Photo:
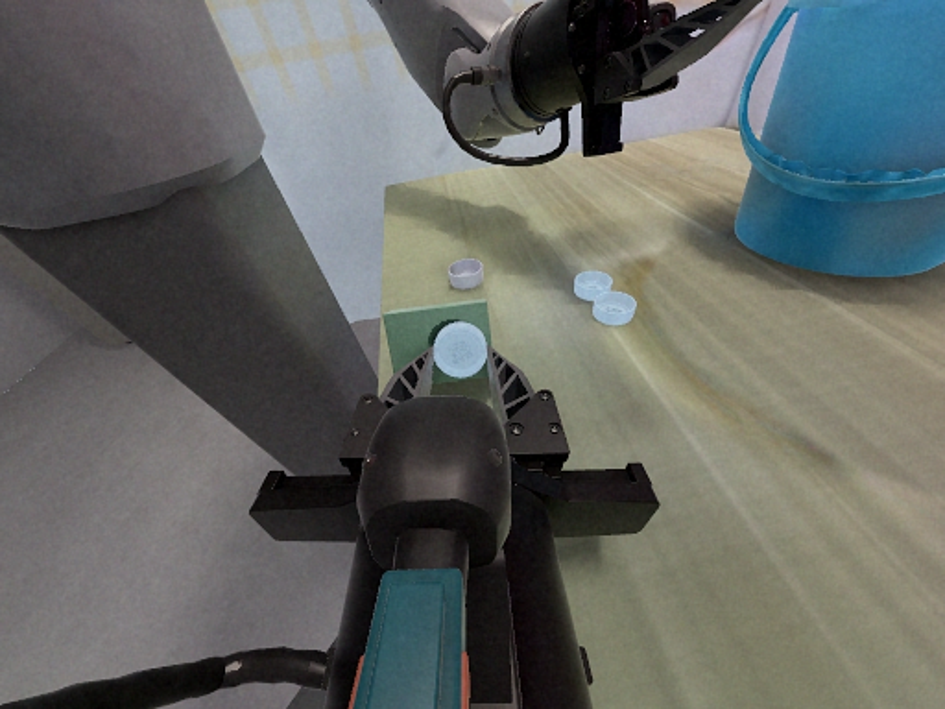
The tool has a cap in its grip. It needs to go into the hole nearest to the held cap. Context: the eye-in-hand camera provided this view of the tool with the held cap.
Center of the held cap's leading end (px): (460, 347)
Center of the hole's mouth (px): (453, 345)
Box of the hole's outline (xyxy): [427, 319, 478, 369]
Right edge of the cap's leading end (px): (486, 347)
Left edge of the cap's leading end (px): (434, 347)
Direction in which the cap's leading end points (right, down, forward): [0.00, -0.31, 0.95]
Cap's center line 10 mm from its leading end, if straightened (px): (460, 350)
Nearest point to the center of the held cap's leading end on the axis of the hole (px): (453, 346)
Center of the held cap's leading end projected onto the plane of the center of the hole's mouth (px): (460, 345)
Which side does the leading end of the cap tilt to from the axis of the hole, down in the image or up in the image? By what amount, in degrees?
Up, 4 degrees
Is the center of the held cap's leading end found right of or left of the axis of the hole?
Right
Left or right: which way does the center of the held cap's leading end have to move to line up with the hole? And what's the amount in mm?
Left, 4.9 mm
